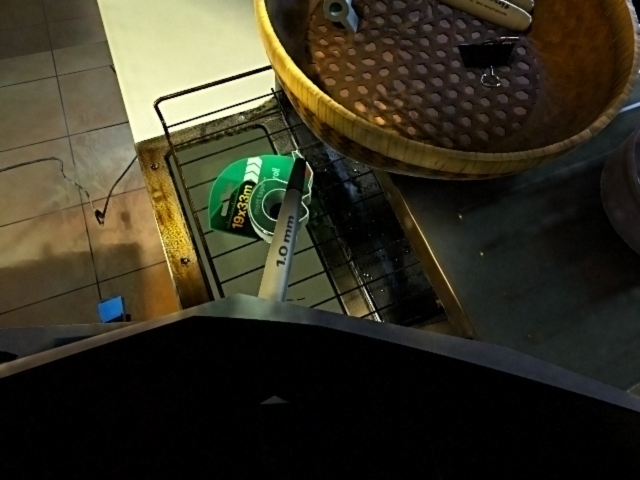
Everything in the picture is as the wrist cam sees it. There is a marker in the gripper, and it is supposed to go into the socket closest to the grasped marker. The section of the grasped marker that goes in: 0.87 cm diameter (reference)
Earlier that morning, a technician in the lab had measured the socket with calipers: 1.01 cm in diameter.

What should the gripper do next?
Swing the marker's tail end 10° farther from the camera, pivoting on its leading end. Then push it straight in.
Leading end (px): (300, 161)
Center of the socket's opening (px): (335, 9)
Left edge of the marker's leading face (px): (294, 159)
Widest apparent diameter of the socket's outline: 14 px
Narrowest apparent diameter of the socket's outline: 13 px
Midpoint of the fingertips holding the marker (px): (260, 349)
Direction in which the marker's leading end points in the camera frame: [0.12, -0.85, 0.50]
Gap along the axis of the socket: 132.2 mm
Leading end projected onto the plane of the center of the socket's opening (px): (336, 9)
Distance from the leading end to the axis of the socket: 0.6 mm
